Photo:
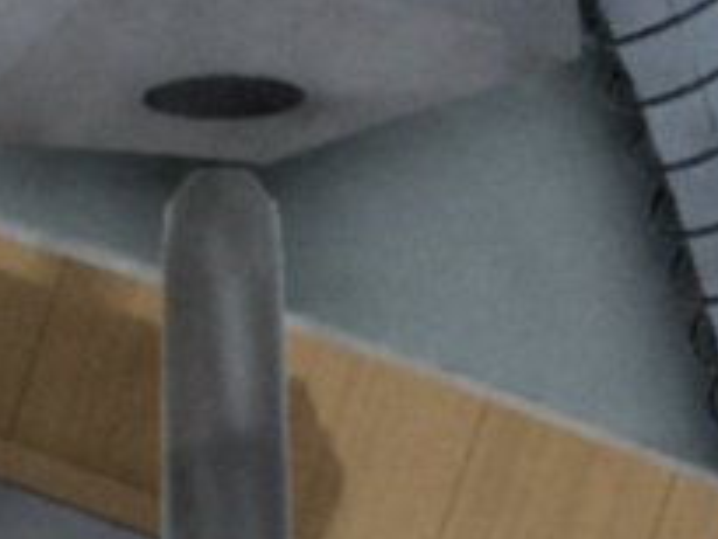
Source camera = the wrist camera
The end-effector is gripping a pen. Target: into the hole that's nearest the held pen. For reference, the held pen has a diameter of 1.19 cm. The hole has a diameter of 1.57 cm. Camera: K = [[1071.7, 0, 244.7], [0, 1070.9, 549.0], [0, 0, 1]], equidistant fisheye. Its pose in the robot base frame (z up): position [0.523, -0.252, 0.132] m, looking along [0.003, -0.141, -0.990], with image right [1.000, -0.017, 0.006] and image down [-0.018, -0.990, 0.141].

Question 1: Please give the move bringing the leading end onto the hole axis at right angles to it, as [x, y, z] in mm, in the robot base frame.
[0.4, 0.0, 0.4]
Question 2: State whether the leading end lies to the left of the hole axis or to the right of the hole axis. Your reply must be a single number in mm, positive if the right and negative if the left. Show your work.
Leading end at [221, 171], hole at [224, 98]
Gap along the axis ≈ 7.2 mm
Pushed straight in, it lands at [219, 99]
Its miss has a component of 4.3 px to the left
Scale that way ≈ 10.45 px/mm
Offset = 4.3 / 10.45 = 0.4 mm
=> -0.4
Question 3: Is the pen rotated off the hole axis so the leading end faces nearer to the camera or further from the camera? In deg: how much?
7 degrees further
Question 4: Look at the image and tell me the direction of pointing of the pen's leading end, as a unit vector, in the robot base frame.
[0.00, 0.99, -0.13]
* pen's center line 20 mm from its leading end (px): [224, 376]
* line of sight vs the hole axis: 74 degrees
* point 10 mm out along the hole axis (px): [225, 198]
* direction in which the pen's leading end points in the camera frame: [-0.02, -1.00, -0.01]
